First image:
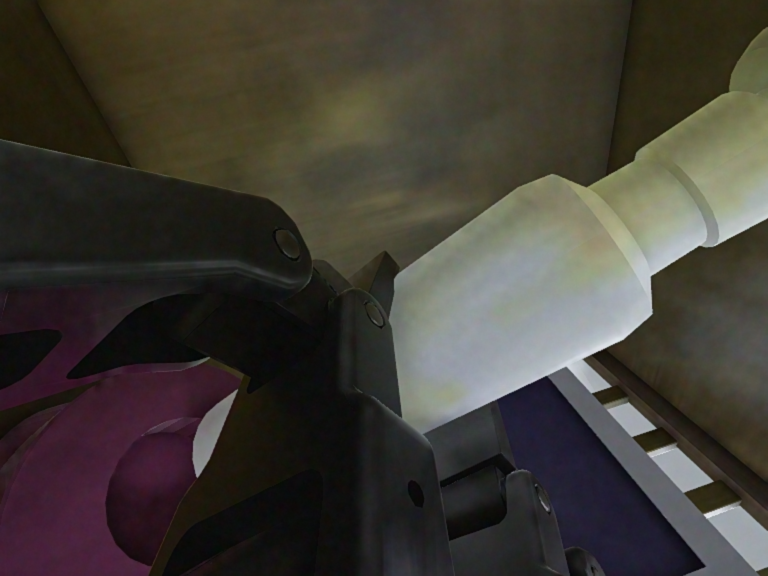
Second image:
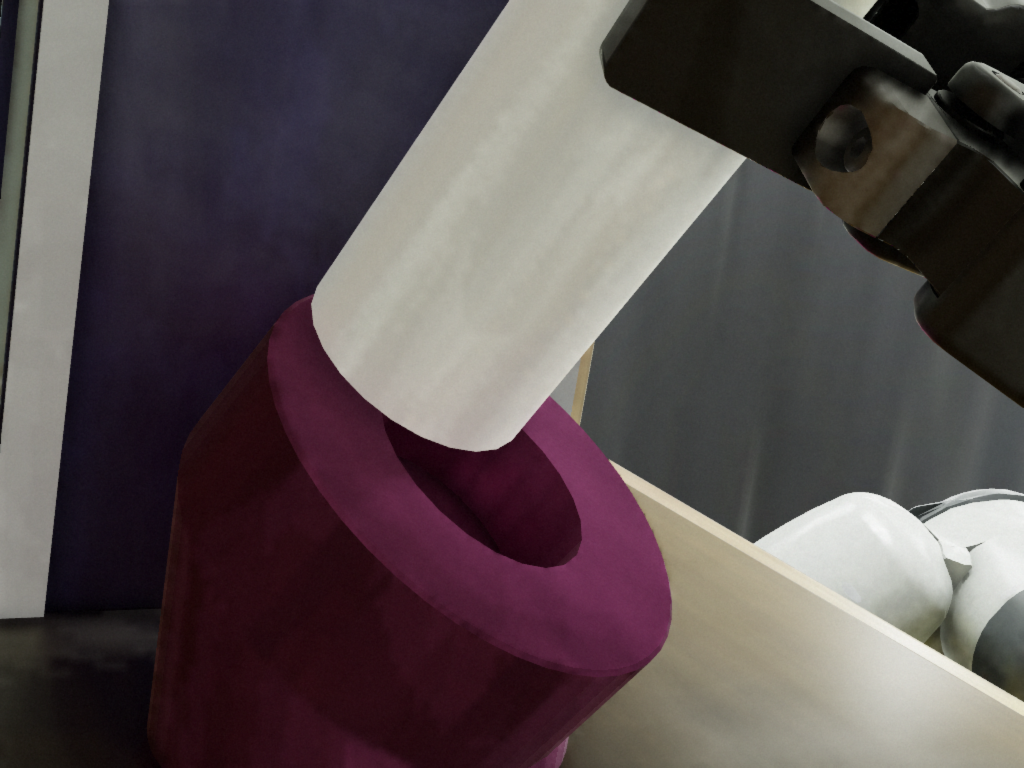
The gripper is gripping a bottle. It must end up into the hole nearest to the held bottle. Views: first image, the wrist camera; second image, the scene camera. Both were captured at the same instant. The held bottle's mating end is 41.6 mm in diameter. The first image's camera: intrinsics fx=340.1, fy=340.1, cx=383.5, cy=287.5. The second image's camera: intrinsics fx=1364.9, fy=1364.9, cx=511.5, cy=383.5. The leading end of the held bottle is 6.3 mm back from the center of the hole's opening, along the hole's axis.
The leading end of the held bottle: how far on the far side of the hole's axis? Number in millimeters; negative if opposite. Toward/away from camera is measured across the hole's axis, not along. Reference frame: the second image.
1
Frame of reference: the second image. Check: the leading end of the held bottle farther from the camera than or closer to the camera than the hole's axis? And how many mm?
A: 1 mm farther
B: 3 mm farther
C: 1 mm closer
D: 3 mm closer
A
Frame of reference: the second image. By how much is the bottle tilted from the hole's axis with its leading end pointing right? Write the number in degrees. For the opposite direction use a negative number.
3
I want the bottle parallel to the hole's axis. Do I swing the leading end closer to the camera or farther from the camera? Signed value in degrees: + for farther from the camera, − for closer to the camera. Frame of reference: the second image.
-5
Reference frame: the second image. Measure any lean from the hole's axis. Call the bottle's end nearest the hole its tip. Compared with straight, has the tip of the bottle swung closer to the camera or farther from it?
farther
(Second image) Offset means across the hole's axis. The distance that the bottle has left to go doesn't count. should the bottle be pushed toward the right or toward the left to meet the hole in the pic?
toward the right
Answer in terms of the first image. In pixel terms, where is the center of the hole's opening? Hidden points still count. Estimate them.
[186, 483]
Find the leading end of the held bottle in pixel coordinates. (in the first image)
[248, 449]
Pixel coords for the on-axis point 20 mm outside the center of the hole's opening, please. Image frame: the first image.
[220, 469]
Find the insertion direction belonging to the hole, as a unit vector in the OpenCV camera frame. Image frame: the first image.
[-0.77, 0.46, 0.44]
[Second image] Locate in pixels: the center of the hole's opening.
[484, 466]
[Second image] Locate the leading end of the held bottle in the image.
[418, 359]
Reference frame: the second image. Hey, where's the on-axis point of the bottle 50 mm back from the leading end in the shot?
[591, 129]
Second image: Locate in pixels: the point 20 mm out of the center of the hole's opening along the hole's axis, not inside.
[558, 386]
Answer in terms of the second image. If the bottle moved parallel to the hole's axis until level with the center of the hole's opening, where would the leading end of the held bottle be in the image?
[396, 384]
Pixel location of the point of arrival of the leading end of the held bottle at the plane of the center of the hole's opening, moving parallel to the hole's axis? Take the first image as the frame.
[238, 453]
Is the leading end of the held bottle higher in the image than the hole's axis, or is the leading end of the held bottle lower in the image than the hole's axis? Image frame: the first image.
higher
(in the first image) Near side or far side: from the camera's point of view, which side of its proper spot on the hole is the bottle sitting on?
Far side
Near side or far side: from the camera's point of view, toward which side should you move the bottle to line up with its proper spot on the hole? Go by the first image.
Near side
